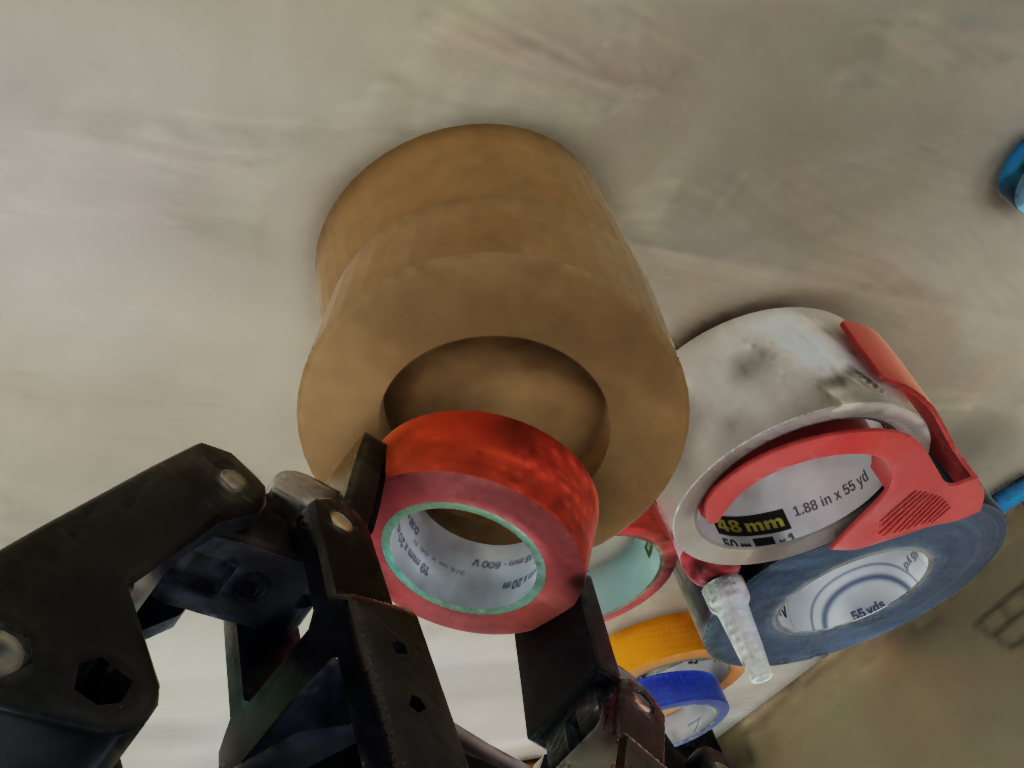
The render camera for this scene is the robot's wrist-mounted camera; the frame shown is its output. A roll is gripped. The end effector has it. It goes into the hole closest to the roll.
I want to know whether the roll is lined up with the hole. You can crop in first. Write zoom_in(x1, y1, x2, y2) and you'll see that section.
zoom_in(300, 210, 750, 660)
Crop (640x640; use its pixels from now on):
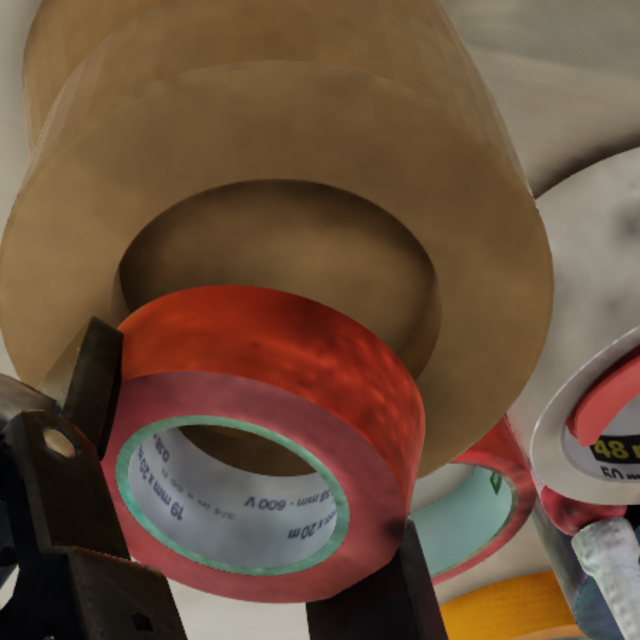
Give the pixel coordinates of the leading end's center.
[261, 407]
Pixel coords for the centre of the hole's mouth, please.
[276, 319]
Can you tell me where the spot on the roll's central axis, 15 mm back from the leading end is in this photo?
[240, 478]
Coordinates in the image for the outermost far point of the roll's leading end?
[263, 513]
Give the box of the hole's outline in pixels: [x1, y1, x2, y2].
[110, 179, 442, 440]
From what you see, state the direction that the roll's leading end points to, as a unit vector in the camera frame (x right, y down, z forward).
[0.18, -0.60, 0.78]
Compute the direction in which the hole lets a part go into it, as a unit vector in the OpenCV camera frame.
[-0.02, -0.55, 0.84]
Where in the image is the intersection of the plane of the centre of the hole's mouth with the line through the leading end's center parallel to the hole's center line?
[261, 373]
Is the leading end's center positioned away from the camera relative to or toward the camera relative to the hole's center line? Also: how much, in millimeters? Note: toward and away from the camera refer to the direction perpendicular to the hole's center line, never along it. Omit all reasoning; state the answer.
Away, 11 mm
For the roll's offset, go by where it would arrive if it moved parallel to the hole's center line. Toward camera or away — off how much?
11 mm away from the camera.
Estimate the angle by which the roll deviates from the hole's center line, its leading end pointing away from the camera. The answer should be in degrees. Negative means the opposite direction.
-5
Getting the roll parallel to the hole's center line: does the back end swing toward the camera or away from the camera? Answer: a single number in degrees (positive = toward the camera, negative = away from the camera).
+5
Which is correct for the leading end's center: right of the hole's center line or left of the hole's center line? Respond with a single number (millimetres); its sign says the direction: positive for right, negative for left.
-2
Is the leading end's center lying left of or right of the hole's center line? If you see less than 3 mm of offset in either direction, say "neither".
neither
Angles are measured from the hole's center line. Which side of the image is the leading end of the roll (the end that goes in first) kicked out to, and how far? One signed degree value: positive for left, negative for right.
-12°
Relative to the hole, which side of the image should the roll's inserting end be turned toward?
Left
